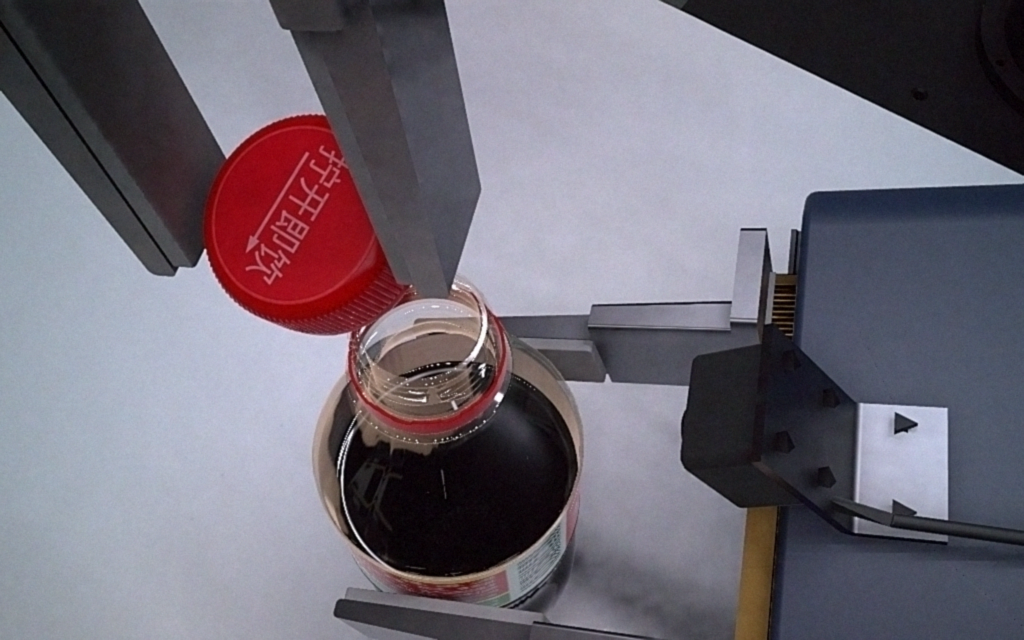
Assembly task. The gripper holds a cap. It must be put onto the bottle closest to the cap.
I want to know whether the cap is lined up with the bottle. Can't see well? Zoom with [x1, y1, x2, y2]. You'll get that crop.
[130, 20, 660, 550]
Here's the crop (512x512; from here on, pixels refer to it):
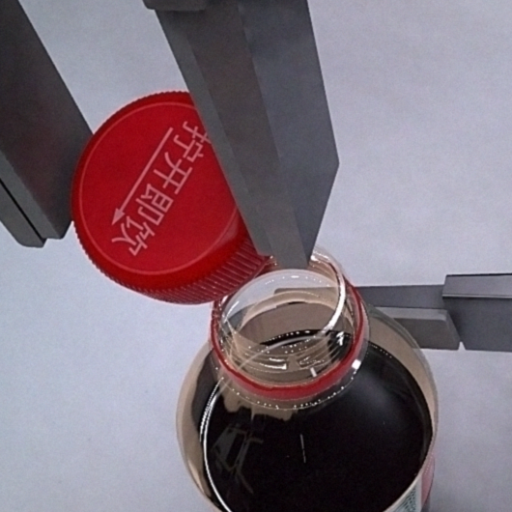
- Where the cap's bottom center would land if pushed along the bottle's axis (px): [232, 315]
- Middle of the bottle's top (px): [280, 292]
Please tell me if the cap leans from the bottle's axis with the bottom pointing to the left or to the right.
Right
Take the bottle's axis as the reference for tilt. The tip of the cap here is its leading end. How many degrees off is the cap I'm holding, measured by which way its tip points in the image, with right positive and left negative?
17.4°
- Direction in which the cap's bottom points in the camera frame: [0.25, 0.16, 0.96]
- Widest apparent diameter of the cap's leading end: 196 px
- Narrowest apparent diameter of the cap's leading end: 175 px
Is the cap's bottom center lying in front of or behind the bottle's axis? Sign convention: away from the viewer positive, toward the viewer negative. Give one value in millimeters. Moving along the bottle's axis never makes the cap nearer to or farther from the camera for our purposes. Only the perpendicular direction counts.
-2
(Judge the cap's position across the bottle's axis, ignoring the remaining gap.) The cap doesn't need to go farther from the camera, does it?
Yes, it does.
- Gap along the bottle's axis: 36 mm
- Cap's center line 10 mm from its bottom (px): [167, 191]
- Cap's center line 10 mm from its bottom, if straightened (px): [183, 170]
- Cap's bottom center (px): [196, 208]
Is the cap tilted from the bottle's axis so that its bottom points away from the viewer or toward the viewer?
Away
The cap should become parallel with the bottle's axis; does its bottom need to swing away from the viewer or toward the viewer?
Toward
